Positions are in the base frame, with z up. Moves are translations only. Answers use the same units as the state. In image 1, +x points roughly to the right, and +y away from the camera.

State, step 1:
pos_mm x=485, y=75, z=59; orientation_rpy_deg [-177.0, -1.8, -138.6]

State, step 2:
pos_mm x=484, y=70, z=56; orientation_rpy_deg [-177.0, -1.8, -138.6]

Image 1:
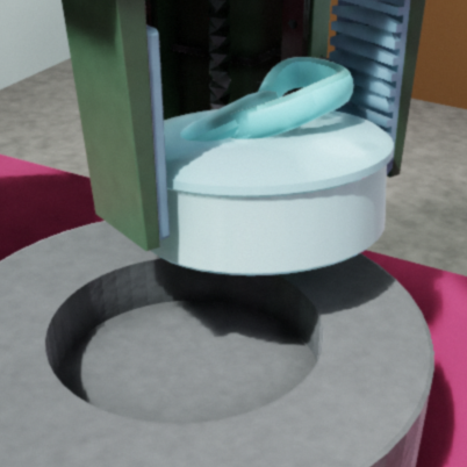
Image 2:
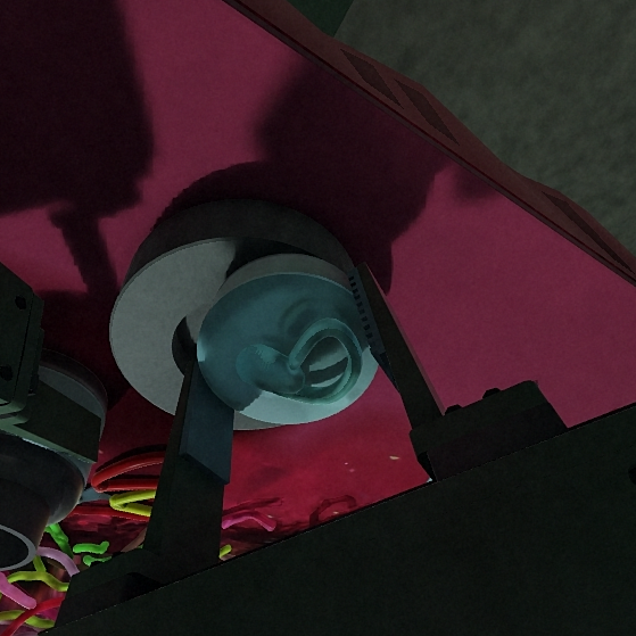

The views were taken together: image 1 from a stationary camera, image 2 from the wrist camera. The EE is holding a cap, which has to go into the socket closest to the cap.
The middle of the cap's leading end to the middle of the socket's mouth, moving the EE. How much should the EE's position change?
x=-16, y=-29, z=-13
